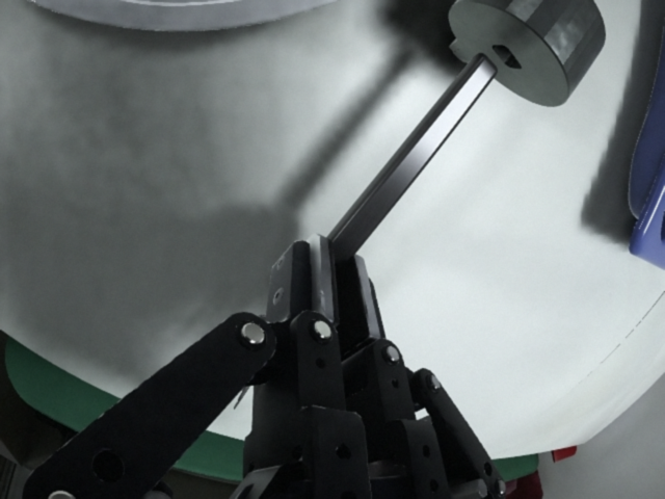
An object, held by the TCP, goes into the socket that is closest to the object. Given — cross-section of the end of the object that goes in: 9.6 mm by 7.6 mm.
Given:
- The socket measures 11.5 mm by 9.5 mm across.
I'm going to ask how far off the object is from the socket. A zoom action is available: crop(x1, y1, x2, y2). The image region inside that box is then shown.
crop(430, 0, 580, 150)
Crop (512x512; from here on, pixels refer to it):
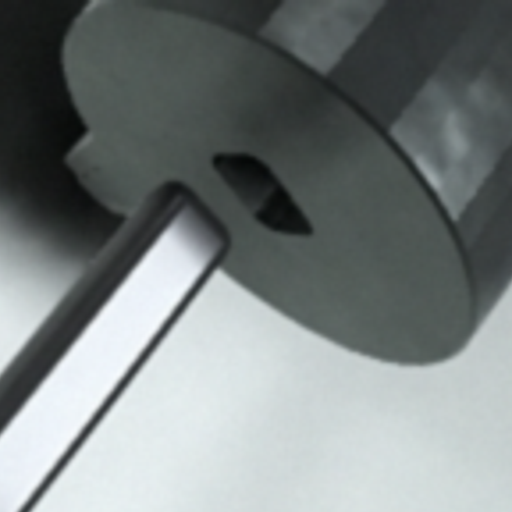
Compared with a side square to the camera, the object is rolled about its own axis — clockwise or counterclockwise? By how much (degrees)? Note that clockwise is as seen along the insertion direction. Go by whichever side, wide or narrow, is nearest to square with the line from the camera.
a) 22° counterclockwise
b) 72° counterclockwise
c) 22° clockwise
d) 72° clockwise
c
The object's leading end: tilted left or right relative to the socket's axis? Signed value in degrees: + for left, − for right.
+1
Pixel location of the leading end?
(201, 205)
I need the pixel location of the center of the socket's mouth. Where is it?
(261, 194)
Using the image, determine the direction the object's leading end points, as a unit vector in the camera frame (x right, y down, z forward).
[0.58, -0.73, -0.36]
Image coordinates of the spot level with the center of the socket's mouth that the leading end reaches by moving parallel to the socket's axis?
(234, 166)
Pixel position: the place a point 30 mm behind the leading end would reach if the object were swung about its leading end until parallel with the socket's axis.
(29, 414)
